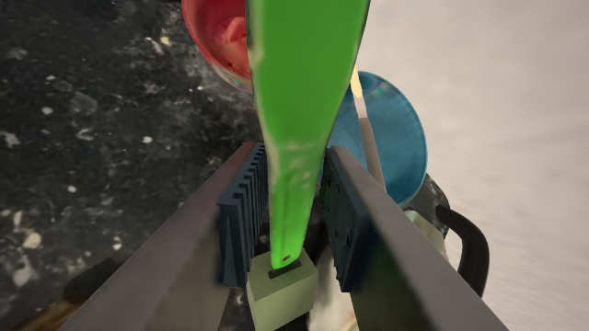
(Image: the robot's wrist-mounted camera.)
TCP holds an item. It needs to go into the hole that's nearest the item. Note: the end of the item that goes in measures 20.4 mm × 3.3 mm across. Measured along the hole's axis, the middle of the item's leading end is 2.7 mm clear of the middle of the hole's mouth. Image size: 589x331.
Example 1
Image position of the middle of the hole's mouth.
(285, 268)

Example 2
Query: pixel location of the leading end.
(285, 263)

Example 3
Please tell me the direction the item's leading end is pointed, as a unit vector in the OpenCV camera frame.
[-0.08, 0.76, 0.64]

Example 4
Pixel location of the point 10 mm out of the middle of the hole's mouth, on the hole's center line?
(285, 258)

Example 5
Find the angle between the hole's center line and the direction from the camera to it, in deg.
34.4°

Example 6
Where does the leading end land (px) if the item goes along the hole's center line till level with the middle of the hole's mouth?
(285, 265)

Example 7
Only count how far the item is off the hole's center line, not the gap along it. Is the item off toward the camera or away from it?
away

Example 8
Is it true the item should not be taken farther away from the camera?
Yes

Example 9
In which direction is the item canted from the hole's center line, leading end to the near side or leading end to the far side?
Far side

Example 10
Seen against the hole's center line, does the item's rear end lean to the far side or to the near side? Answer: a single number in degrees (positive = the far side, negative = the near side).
-14.2

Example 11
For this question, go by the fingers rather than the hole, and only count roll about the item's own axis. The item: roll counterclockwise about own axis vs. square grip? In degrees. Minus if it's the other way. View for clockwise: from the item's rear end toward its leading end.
28.7

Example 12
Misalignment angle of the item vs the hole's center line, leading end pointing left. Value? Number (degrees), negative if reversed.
1.7

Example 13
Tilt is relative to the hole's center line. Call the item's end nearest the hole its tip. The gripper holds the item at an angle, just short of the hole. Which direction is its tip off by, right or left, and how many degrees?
Left, 1.7 degrees

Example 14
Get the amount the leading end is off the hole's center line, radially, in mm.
2.0 mm
